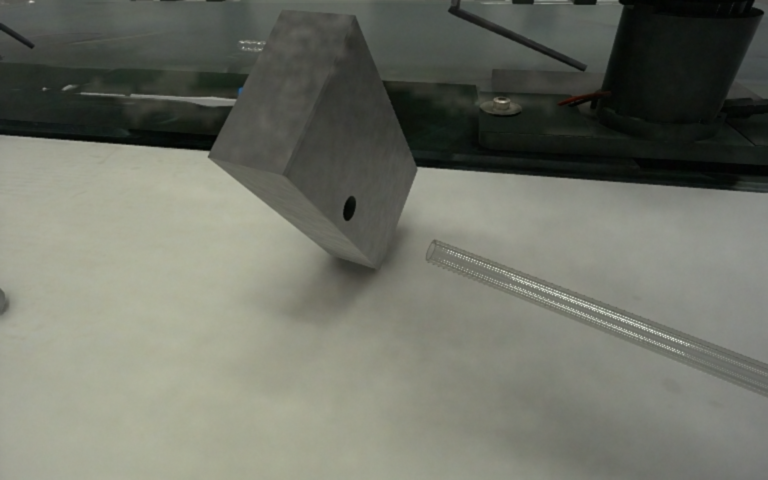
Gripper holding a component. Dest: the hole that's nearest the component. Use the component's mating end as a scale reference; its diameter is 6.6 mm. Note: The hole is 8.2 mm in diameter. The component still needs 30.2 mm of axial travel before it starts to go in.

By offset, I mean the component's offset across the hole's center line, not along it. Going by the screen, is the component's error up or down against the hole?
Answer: The error is down on the screen.
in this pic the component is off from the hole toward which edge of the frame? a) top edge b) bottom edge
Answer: b
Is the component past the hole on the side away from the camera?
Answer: No
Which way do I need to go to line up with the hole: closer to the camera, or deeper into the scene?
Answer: Deeper into the scene.
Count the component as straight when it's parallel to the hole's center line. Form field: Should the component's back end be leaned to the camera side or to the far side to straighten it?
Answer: The back end should be leaned 2° to the far side.
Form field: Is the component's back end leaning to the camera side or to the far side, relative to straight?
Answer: The back end leans 2° to the camera side.
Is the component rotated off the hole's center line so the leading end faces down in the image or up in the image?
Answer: Up
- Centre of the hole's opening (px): (349, 208)
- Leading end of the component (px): (430, 250)
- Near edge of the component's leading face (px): (427, 249)
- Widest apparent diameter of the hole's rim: 26 px
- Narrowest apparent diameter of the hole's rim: 12 px
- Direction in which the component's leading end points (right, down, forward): [-0.86, -0.34, 0.38]
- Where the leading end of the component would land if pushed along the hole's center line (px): (336, 224)
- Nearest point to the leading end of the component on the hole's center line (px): (441, 232)
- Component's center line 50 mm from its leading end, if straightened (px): (631, 306)
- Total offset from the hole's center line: 8.2 mm
